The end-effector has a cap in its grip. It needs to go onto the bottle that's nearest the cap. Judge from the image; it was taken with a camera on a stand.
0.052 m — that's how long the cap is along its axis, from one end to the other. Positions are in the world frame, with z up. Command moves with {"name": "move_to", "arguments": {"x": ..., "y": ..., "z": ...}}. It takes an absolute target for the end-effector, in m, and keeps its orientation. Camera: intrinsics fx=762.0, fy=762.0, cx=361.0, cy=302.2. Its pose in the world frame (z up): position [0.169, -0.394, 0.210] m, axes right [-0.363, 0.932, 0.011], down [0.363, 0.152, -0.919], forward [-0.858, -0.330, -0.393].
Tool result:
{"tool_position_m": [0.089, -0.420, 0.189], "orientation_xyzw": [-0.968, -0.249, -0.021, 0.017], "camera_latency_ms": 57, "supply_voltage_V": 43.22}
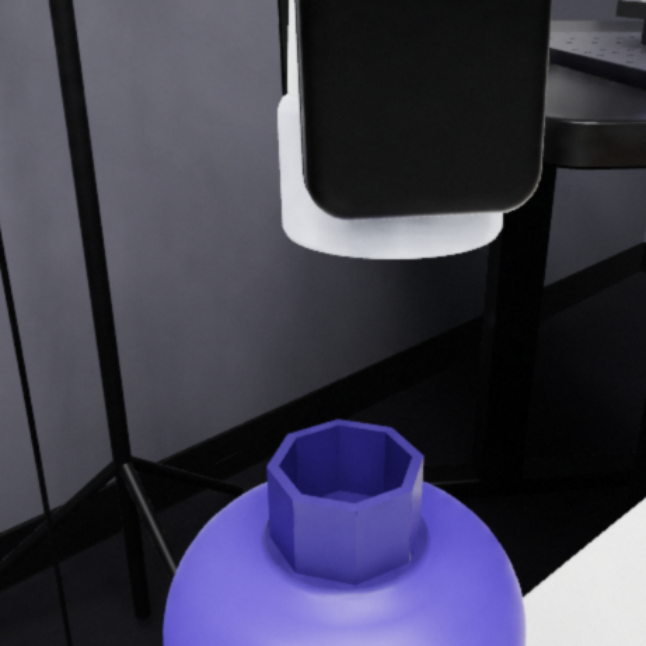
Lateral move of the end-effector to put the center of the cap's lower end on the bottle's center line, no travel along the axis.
{"name": "move_to", "arguments": {"x": 0.094, "y": -0.423, "z": 0.189}}
